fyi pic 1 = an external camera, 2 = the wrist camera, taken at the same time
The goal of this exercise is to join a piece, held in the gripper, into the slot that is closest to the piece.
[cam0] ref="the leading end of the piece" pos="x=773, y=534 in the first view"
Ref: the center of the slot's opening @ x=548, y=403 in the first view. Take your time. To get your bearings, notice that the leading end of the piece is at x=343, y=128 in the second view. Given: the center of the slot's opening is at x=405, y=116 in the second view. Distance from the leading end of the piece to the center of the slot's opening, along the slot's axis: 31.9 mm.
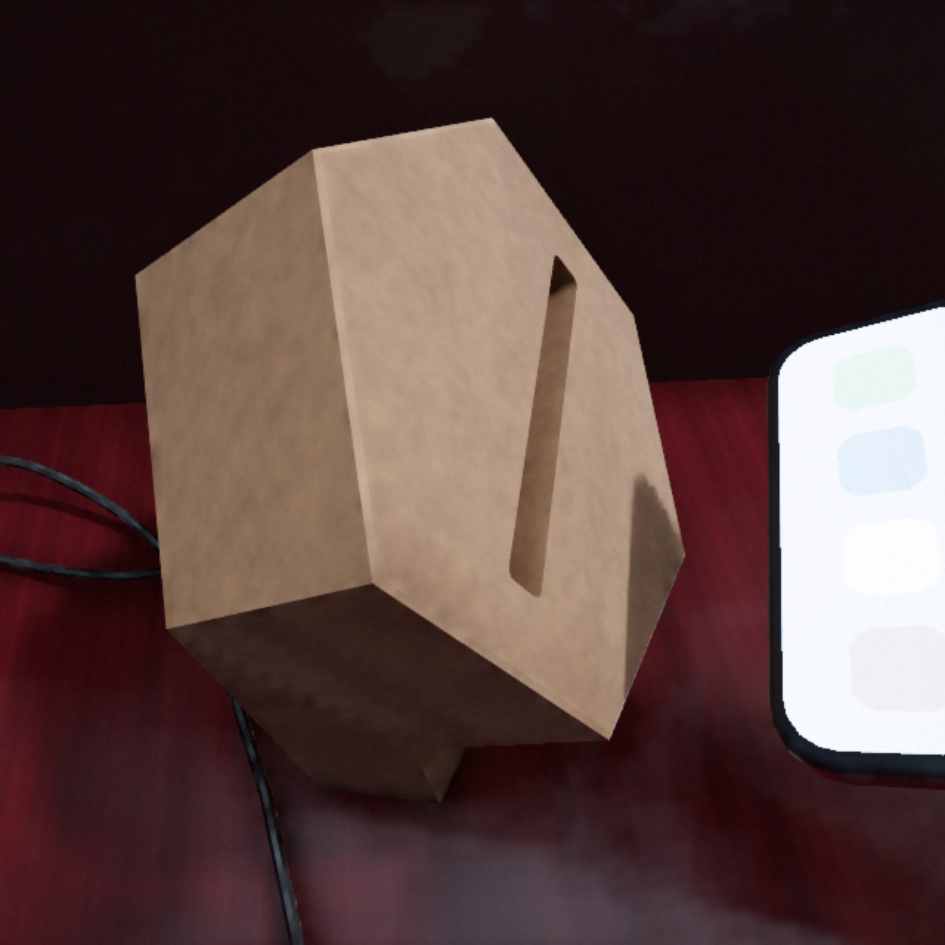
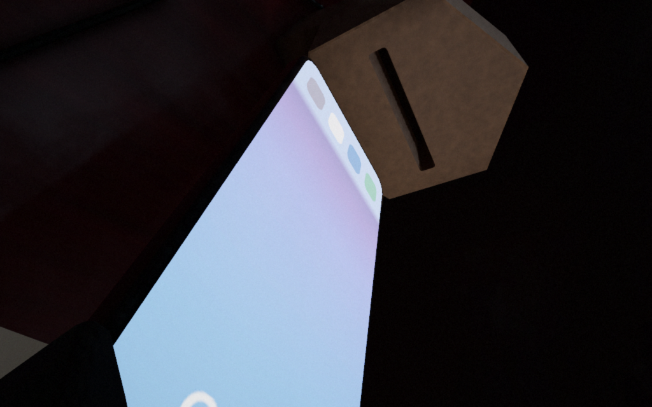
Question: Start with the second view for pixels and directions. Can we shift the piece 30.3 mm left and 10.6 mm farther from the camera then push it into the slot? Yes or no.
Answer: No. That move goes the wrong way. Tilt the piece's rear end 3.1° right and 2.6° farther from the camera, pivoting on its leading end. Shift the piece 30.3 mm right and 10.6 mm farther from the camera. Then slide it straight in.
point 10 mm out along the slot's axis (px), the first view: x=595, y=387
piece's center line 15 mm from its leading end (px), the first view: x=873, y=521
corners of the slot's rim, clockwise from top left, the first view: x=554, y=251, x=577, y=281, x=540, y=601, x=507, y=575
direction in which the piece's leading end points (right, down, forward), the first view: [-0.79, 0.17, 0.58]
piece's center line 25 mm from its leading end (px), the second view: x=334, y=157
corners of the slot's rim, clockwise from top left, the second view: x=367, y=55, x=385, y=46, x=435, y=166, x=420, y=171
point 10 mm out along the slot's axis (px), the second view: x=405, y=126
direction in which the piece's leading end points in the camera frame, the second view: [0.18, -0.63, 0.75]
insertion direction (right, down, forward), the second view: [0.13, -0.67, 0.73]
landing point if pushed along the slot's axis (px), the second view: x=348, y=97
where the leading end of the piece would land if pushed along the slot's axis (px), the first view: x=601, y=567

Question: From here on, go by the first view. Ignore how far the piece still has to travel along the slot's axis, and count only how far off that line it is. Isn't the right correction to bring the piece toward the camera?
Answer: Yes

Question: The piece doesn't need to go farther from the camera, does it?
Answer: No, it doesn't.
